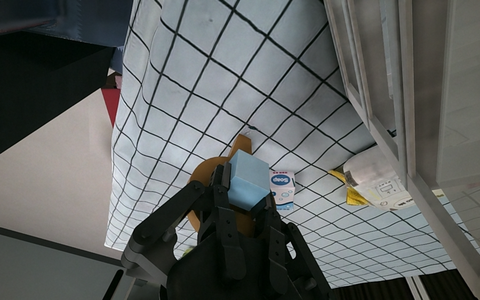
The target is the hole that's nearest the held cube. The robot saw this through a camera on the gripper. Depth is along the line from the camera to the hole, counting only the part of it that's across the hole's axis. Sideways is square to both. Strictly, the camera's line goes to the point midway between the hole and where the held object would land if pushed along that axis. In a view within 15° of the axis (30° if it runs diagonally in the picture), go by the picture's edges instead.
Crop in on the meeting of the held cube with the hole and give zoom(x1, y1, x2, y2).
zoom(180, 140, 280, 240)
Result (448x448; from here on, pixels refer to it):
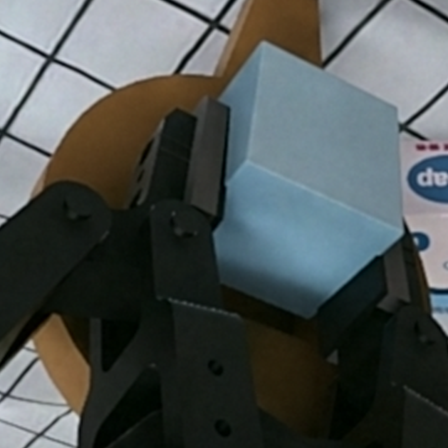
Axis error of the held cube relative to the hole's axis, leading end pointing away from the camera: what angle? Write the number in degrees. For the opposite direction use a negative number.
-3
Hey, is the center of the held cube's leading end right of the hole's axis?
No
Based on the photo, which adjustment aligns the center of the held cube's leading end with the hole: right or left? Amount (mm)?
Right, 4.3 mm
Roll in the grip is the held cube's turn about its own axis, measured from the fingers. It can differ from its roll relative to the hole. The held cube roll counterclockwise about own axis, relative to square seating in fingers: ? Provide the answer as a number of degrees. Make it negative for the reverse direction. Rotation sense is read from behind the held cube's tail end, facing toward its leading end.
1
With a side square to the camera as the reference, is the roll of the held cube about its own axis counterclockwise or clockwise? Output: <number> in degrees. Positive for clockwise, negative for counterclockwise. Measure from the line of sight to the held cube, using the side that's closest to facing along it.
-27
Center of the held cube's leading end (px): (246,224)
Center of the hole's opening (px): (253,244)
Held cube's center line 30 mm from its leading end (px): (316,146)
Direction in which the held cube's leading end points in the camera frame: [-0.50, 0.65, 0.58]
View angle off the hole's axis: 41°
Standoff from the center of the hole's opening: 3.3 mm
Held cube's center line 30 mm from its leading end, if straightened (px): (313,150)
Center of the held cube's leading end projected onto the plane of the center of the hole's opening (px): (239,231)
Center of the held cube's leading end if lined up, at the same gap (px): (260,237)
